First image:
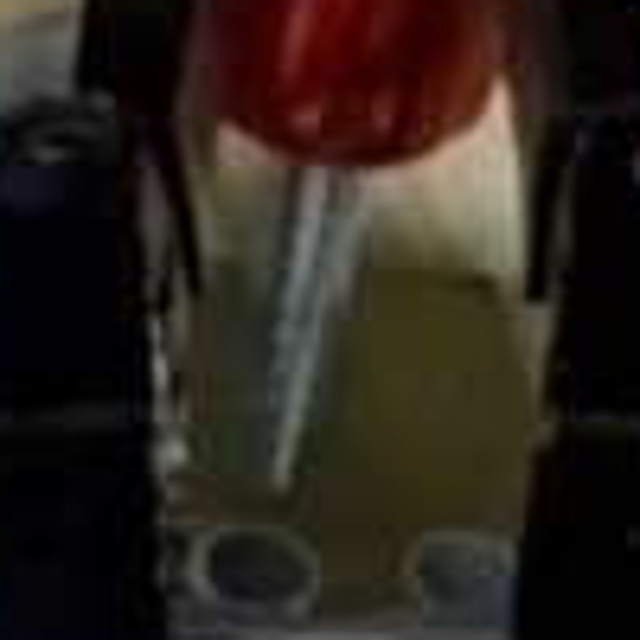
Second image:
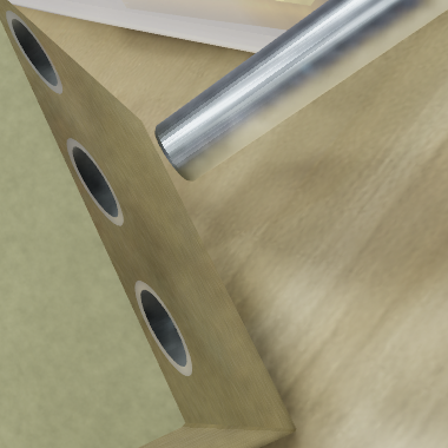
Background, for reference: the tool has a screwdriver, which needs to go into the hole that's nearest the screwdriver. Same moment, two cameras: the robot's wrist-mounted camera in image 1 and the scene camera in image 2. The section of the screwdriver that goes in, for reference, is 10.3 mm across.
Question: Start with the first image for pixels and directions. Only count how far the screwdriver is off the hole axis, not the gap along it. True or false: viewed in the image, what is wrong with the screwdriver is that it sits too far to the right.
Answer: False
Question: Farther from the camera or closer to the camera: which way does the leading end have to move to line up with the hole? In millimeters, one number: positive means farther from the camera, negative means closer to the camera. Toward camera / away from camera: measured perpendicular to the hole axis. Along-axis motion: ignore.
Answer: -7
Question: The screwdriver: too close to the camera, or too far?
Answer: Too far
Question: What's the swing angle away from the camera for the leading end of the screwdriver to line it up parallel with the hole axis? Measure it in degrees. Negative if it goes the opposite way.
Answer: -4
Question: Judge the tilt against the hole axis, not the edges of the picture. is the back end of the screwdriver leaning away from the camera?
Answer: no
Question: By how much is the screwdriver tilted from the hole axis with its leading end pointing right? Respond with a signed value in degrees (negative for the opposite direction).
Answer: 1
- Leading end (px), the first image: (263, 460)
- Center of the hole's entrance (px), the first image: (256, 569)
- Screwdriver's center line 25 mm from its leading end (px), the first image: (295, 293)
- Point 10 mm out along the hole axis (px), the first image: (269, 506)
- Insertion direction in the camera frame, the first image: [-0.13, 0.73, 0.67]
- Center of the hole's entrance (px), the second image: (95, 181)
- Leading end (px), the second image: (172, 155)
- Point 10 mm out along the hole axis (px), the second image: (152, 145)
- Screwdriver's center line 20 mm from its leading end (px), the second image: (289, 72)
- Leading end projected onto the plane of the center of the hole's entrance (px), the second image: (112, 192)
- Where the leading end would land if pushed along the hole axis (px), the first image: (249, 528)
